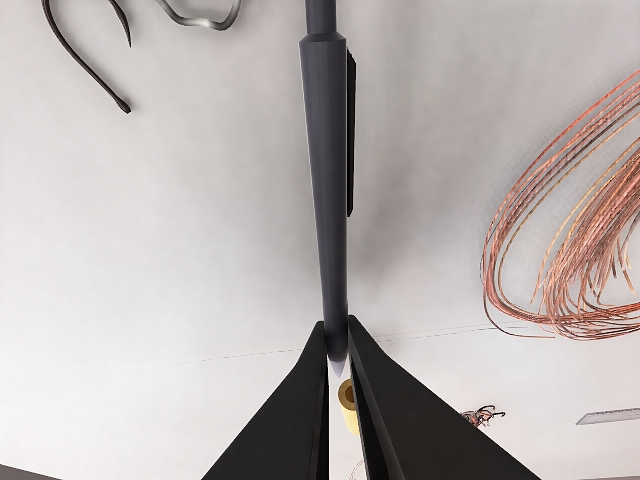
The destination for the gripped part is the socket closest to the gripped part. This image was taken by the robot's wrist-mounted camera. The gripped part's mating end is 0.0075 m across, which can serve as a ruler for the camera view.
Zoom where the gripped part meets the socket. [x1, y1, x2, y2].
[300, 320, 400, 420]
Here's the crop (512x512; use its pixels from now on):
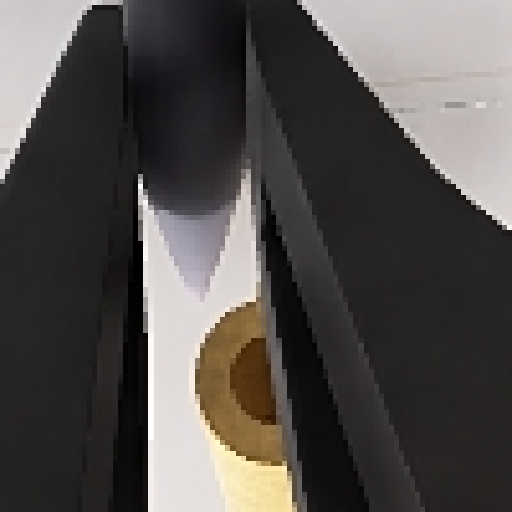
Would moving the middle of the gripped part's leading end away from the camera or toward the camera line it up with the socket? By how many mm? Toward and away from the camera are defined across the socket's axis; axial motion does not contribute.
Toward, 3 mm
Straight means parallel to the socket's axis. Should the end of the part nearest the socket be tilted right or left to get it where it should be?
right
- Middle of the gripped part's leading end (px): (198, 299)
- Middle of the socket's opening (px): (271, 378)
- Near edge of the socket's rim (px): (282, 424)
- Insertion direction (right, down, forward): [0.15, 0.75, 0.64]
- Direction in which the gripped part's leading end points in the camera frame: [0.06, 0.77, 0.64]
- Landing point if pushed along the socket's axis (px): (214, 361)
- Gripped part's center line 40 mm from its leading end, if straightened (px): (140, 75)
